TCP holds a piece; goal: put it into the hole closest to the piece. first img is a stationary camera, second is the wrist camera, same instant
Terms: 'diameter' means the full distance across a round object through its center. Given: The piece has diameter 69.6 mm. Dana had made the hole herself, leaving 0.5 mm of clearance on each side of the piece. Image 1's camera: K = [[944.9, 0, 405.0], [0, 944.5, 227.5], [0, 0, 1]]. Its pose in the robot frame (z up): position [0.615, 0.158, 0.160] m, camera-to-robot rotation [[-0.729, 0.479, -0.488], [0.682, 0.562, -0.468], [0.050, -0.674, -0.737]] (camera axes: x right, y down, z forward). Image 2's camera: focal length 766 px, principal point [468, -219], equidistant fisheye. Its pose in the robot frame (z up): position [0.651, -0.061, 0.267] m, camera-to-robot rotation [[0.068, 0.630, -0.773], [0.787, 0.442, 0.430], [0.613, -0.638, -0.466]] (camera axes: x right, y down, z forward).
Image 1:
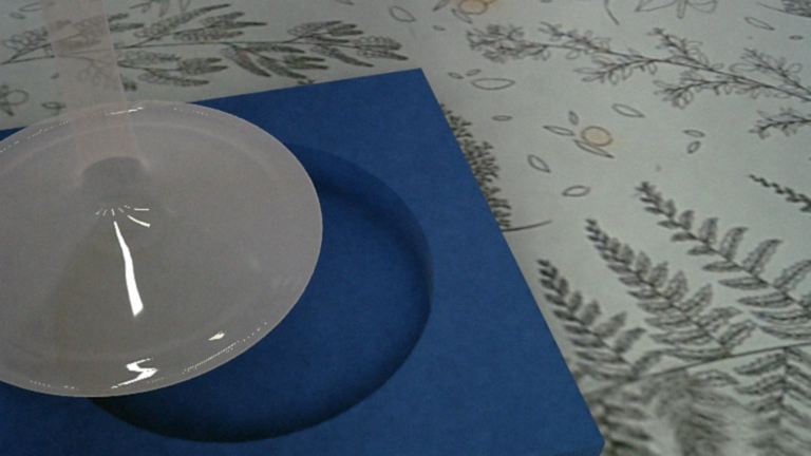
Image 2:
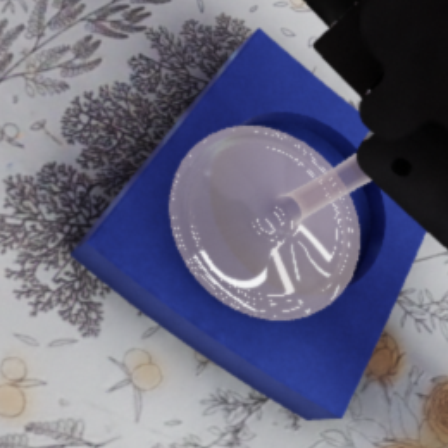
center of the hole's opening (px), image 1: [242, 271]
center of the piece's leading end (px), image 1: [127, 234]
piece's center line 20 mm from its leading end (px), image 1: [107, 152]
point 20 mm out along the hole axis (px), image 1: [232, 194]
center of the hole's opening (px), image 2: [301, 201]
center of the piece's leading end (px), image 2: [267, 221]
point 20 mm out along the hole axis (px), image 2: [329, 186]
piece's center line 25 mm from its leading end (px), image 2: [301, 203]
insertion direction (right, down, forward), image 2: [-0.61, 0.64, 0.47]
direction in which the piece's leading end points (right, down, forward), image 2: [-0.61, 0.64, 0.46]
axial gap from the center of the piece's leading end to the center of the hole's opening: 6 mm
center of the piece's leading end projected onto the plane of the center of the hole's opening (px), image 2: [259, 225]
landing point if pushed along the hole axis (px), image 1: [133, 256]
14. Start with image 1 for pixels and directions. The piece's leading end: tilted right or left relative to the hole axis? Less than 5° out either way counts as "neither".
neither
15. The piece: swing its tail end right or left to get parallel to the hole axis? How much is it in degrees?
0°
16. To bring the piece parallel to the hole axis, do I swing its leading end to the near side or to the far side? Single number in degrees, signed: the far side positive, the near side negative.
0
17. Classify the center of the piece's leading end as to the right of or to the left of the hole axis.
left
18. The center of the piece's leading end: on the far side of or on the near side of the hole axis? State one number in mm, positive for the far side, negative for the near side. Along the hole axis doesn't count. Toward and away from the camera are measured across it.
8
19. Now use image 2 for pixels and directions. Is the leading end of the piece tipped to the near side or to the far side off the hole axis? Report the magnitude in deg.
0°
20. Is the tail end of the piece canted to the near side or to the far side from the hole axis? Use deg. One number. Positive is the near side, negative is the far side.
0
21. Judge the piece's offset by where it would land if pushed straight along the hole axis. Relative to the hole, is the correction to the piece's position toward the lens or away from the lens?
Away from the lens
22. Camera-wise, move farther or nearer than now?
Farther
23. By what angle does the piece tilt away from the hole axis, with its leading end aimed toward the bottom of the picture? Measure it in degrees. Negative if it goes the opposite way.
0
